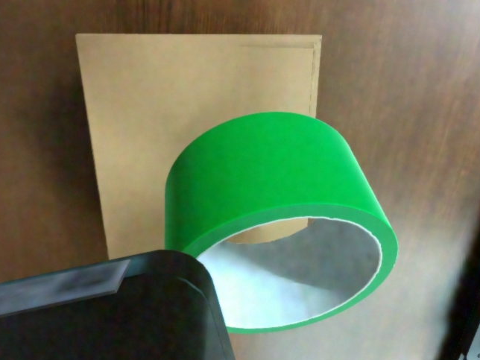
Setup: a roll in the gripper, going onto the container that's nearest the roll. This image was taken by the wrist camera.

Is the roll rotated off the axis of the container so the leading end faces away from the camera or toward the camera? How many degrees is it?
Toward, 27 degrees

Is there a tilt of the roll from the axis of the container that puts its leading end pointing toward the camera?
Yes

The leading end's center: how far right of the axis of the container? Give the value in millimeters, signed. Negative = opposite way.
30.4

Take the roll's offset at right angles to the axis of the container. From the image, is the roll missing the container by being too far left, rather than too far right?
No

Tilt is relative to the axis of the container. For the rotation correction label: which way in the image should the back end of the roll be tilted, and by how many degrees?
Left, 5°

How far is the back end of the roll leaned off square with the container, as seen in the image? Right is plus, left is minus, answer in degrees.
5°

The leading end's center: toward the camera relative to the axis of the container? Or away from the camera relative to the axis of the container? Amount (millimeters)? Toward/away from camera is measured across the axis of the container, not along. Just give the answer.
Toward, 23.1 mm

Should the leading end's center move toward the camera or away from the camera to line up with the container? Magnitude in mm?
Away, 23.1 mm

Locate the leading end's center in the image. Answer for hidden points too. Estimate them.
[262, 194]

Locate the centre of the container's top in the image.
[206, 202]

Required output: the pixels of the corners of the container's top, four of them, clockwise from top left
[72, 30], [322, 34], [301, 323], [118, 329]

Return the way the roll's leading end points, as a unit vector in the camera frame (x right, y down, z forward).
[-0.14, -0.74, 0.65]

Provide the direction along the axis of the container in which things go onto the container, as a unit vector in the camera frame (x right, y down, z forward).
[-0.06, -0.36, 0.93]

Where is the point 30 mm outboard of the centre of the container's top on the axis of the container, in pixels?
[204, 219]

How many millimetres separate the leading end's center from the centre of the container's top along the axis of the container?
58.5 mm

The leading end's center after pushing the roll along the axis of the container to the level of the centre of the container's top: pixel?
[253, 165]
